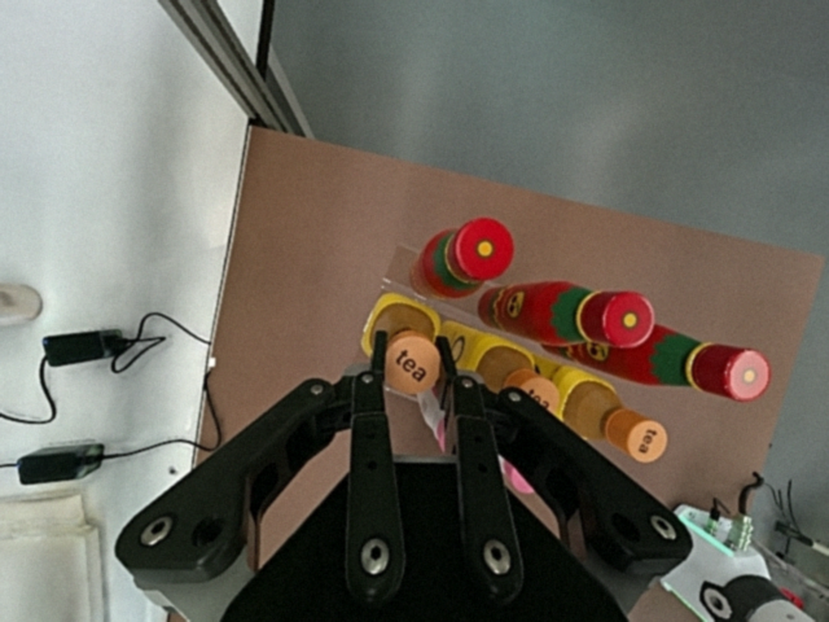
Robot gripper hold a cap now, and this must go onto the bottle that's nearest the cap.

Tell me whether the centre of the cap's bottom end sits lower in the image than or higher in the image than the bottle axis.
Lower
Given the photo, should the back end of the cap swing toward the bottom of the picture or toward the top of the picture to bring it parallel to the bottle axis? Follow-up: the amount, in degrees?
Down, 0.7 degrees
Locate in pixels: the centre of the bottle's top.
(406, 346)
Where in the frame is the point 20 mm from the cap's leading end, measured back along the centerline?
(412, 364)
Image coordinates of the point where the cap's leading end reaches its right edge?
(435, 355)
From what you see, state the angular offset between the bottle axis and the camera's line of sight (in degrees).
11.7 degrees
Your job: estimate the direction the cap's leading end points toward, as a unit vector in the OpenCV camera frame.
[-0.09, -0.04, 1.00]
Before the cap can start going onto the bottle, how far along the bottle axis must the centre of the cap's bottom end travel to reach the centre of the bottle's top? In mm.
Unclear from nearly end-on: roughly 1 to 18 mm. A look from the side would settle it.
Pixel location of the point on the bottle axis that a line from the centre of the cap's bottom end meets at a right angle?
(407, 349)
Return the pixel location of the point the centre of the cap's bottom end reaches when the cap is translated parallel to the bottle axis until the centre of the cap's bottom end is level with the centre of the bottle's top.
(408, 352)
